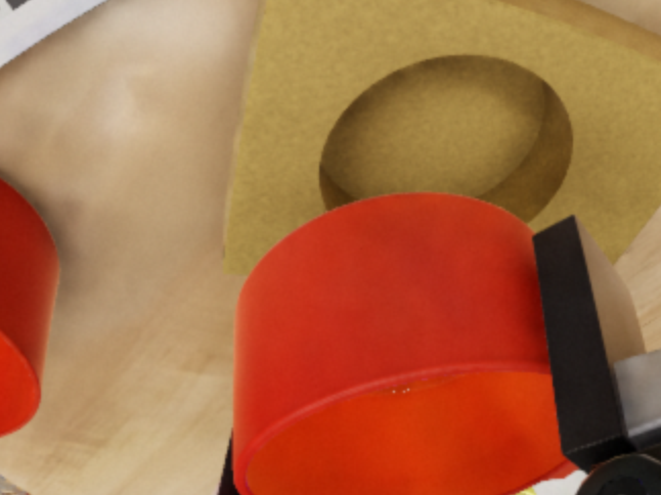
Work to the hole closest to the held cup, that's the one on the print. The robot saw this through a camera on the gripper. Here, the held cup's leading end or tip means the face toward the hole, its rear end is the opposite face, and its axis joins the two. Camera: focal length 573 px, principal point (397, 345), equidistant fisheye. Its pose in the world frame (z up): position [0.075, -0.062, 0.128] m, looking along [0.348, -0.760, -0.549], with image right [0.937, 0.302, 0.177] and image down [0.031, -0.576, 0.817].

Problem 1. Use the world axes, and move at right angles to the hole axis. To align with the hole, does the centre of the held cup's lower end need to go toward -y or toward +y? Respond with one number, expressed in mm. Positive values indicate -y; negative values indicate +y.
-6.4
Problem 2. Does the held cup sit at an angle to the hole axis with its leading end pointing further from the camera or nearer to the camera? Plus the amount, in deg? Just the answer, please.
0°
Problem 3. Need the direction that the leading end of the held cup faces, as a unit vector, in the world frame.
[0.01, 0.00, -1.00]
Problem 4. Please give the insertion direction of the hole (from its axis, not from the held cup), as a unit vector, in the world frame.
[0.00, 0.00, -1.00]
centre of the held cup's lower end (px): (395, 307)
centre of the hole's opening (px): (451, 170)
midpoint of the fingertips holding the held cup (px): (413, 321)
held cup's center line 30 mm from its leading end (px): (426, 448)
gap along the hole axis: 38.9 mm
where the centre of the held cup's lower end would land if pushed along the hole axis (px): (366, 180)
